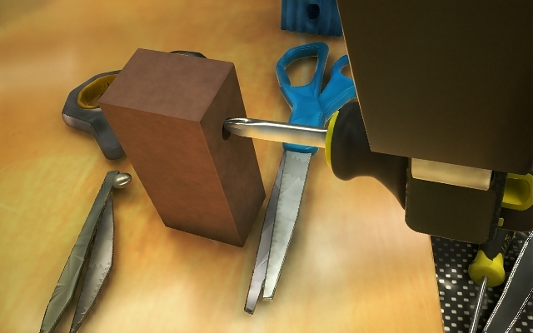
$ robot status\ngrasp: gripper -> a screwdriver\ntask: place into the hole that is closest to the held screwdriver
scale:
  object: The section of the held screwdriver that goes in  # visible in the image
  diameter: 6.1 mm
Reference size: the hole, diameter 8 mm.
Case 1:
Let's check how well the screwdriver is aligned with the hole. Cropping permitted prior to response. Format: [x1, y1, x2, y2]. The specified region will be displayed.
[150, 30, 300, 180]
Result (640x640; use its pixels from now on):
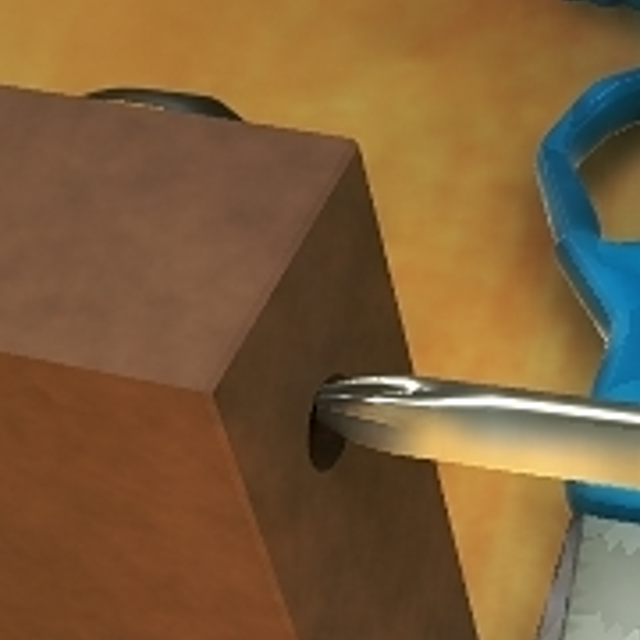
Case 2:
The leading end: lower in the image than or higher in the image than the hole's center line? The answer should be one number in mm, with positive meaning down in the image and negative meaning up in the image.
-1.4
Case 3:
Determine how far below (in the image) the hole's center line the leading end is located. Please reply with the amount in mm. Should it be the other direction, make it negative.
-1.4
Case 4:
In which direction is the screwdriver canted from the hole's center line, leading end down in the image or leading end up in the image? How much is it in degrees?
down, 2.7°
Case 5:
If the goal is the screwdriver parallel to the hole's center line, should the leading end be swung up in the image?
yes
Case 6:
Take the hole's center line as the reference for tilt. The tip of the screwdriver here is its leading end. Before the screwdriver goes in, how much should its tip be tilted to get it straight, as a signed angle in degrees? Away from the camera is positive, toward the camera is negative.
-3.3°
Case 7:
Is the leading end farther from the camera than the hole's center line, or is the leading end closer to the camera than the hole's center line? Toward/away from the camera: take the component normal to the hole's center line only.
closer
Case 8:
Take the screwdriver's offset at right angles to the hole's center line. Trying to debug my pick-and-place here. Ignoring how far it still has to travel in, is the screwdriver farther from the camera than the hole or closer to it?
Closer
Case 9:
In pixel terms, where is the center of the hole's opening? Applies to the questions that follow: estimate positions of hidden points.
(330, 422)
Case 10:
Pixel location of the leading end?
(320, 403)
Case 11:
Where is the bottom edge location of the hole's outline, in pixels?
(320, 473)
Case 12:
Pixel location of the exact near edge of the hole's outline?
(309, 419)
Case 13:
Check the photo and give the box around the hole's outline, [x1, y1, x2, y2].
[307, 372, 352, 472]
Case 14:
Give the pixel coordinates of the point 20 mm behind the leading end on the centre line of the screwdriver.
(562, 437)
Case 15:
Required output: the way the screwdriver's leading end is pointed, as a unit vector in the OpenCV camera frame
[-0.91, -0.16, 0.38]
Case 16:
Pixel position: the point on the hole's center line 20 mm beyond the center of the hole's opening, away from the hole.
(568, 470)
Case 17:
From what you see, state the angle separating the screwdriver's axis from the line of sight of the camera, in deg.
62.5°
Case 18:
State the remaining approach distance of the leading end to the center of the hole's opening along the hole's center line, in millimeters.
0.9 mm
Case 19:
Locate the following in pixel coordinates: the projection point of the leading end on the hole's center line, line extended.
(341, 425)
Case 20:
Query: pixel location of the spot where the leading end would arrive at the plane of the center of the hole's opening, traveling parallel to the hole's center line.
(309, 400)
